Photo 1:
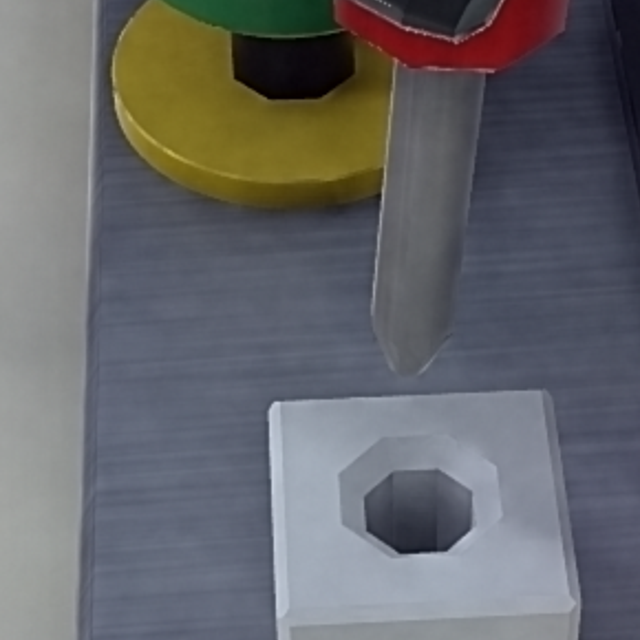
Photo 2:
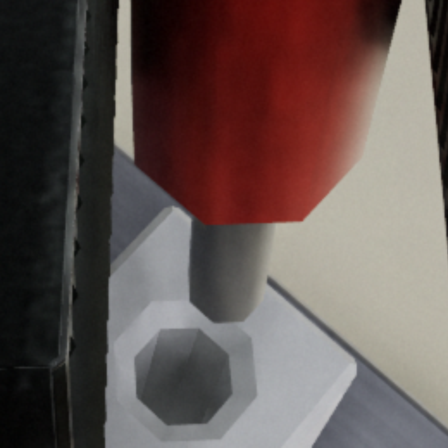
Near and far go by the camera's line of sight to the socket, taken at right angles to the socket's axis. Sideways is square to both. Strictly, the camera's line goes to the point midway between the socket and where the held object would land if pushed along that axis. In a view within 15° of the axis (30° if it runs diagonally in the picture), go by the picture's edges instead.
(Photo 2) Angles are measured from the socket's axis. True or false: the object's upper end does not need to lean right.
false
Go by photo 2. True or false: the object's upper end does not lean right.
true
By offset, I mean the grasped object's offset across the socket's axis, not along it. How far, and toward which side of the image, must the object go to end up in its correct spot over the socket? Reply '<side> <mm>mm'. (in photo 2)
left 1.4mm
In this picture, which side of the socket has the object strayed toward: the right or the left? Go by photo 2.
It has strayed toward the right.
